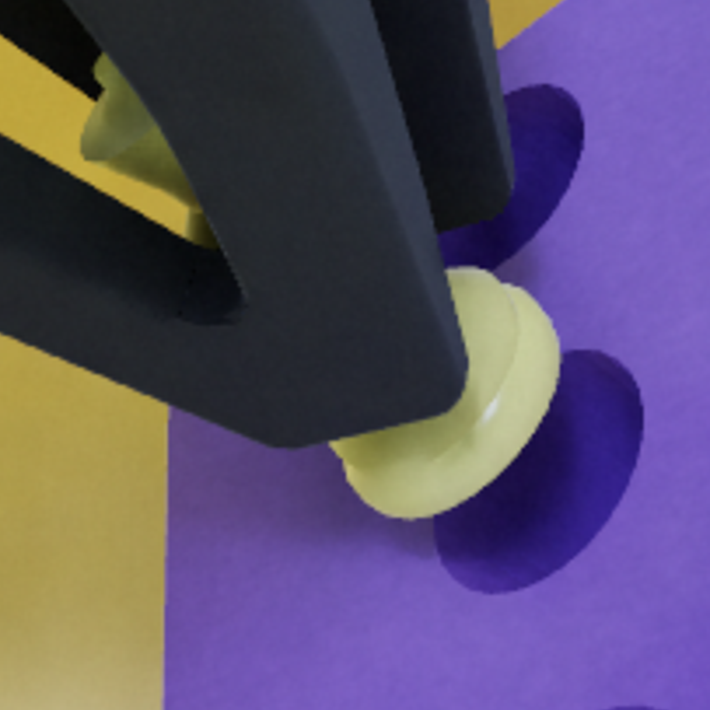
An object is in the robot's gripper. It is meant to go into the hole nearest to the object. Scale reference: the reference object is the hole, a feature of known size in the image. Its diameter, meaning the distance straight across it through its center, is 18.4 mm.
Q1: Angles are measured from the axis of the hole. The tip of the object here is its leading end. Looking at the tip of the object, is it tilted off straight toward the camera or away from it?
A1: Toward
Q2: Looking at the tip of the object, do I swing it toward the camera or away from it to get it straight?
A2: Away
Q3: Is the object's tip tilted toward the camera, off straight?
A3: Yes.
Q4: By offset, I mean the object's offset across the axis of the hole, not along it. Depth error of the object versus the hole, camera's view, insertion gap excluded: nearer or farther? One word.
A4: farther
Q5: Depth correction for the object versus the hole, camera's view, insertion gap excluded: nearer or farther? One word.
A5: nearer
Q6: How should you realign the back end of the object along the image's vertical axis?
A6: Tilt it down
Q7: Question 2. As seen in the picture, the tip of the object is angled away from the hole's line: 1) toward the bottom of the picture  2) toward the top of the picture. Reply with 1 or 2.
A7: 1
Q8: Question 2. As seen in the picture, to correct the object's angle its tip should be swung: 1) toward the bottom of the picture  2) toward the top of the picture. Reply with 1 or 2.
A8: 2
